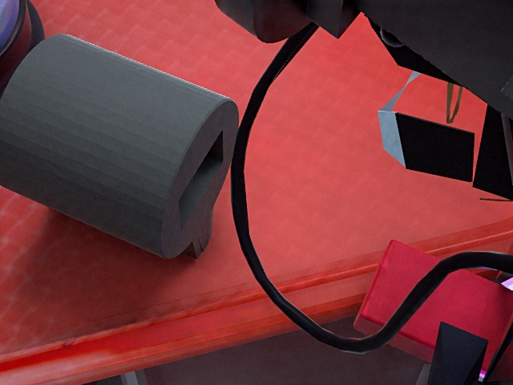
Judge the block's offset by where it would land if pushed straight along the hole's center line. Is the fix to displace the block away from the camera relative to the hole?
No
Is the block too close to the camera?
No.
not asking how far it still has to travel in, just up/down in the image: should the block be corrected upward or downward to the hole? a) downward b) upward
b
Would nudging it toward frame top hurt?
No
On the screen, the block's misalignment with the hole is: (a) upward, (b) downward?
(b) downward
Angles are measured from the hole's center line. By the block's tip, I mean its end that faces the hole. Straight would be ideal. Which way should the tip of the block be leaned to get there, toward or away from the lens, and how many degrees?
Away from the lens, 6.4°
